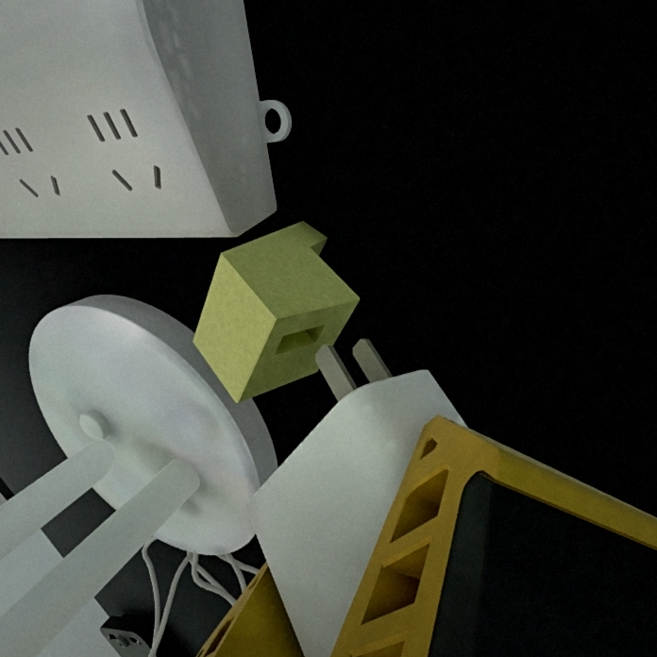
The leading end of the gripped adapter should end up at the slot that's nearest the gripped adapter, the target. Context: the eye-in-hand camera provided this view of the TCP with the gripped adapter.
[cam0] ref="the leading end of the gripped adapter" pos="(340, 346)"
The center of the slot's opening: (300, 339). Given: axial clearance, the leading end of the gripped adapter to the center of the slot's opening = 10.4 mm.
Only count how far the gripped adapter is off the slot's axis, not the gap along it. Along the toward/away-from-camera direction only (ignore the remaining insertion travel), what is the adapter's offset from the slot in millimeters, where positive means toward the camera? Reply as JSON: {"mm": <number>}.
{"mm": 3}
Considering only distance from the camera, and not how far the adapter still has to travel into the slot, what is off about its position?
It is too close to the camera
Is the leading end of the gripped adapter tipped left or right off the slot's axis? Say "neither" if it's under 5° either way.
Right
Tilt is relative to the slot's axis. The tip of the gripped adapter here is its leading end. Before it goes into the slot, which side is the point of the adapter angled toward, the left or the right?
It's angled toward the right.
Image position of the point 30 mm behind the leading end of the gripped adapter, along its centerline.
(404, 452)
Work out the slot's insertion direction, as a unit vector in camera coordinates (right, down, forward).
[-0.64, -0.67, 0.38]
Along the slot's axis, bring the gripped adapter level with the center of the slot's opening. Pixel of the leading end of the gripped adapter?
(316, 318)
